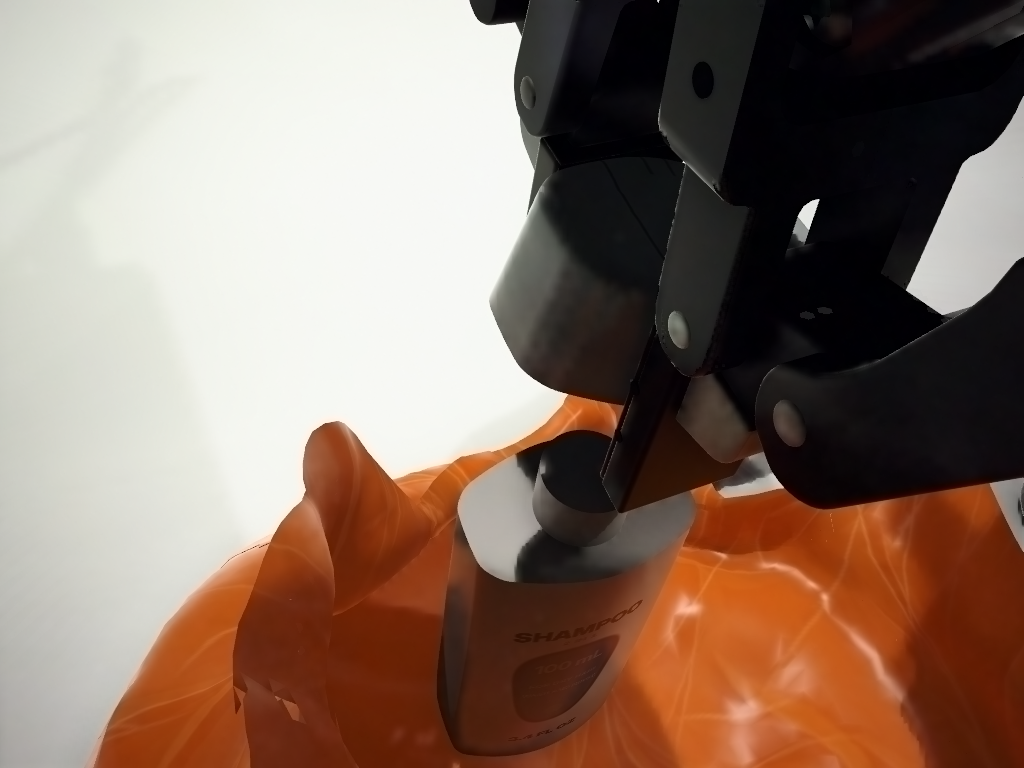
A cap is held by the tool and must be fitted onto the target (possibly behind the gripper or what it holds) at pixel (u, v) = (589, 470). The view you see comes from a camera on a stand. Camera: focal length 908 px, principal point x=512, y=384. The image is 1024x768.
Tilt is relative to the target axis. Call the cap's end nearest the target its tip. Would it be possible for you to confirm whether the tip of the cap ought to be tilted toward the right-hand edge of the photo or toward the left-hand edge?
It ought to be tilted toward the right-hand edge.
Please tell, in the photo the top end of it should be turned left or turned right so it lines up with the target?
left
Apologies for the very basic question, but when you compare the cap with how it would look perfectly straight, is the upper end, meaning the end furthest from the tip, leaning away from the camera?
Yes
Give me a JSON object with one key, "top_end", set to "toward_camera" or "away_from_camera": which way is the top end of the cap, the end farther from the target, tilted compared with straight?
{"top_end": "away_from_camera"}
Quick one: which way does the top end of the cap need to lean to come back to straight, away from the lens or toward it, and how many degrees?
Toward the lens, 7°
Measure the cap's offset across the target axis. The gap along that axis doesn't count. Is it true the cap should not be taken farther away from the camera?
Yes
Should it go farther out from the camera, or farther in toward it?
Farther in toward the camera, 2.4 mm.
